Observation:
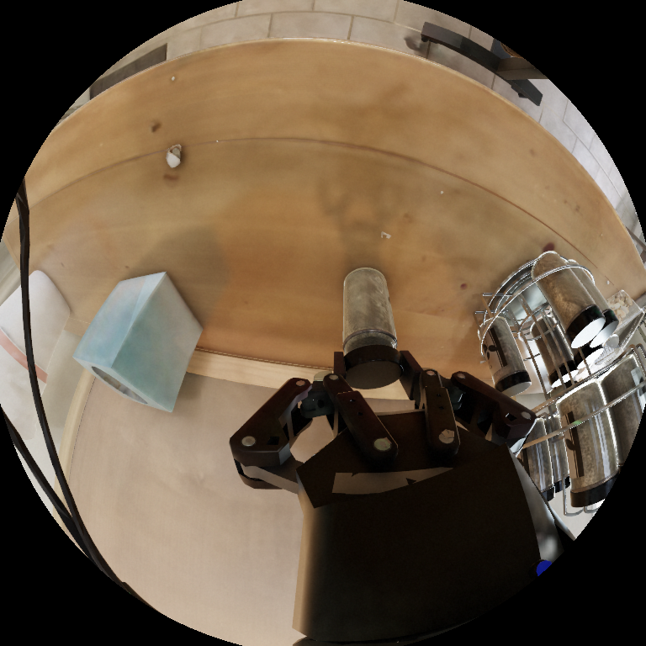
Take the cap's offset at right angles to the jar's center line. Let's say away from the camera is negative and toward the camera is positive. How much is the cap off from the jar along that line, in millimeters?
+3 mm
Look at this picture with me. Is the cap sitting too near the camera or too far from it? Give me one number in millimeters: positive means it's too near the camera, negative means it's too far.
+3 mm
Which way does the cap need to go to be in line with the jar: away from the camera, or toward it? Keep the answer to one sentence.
It needs to go away from the camera.
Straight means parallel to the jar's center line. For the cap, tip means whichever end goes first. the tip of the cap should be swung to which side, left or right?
right
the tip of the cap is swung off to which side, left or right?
left
